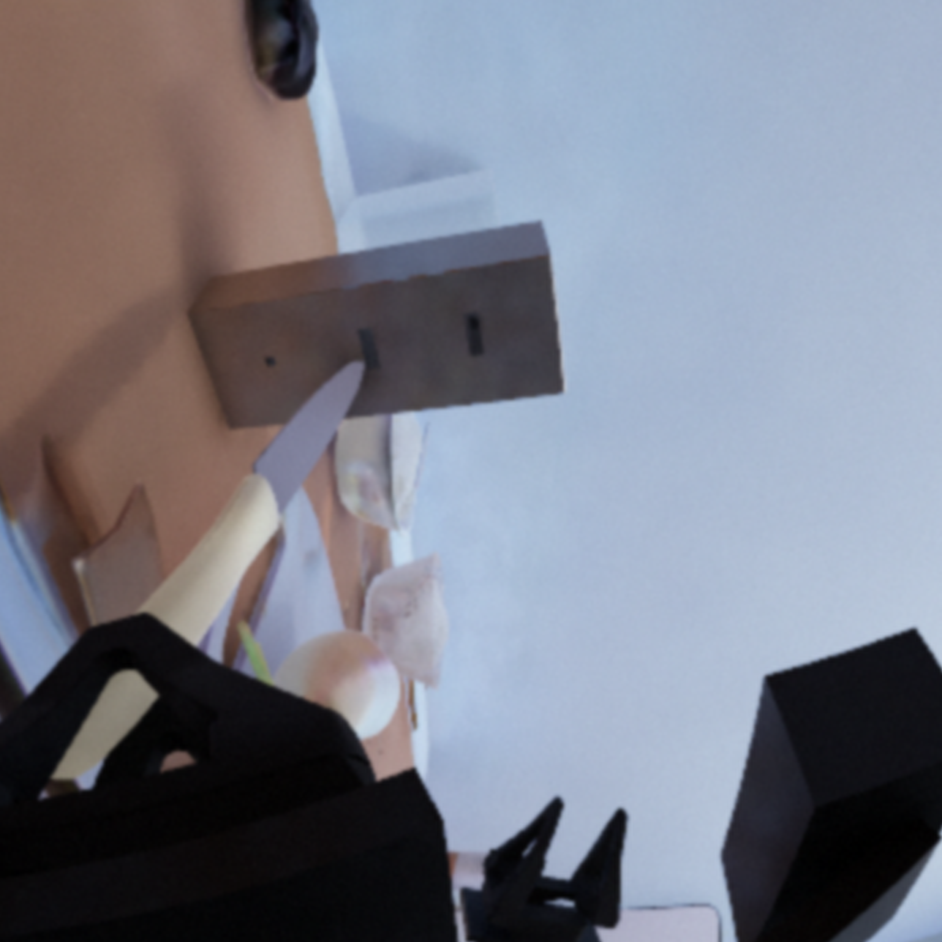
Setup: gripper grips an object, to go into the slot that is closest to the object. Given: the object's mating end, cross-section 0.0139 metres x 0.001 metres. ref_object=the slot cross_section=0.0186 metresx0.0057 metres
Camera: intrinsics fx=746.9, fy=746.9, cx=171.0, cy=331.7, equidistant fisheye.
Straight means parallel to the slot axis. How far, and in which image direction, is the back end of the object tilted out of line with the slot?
10° to the left
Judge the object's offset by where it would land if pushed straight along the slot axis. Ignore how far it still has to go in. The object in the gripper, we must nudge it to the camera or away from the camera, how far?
To the camera, 4 mm.
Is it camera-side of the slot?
No.
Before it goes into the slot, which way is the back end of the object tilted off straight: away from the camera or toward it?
The back end is tilted 7° toward the camera.
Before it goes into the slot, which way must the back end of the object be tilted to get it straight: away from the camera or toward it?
The back end must be tilted 7° away from the camera.
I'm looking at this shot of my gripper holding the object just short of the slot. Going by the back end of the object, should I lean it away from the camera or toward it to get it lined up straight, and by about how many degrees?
Away from the camera, 7°
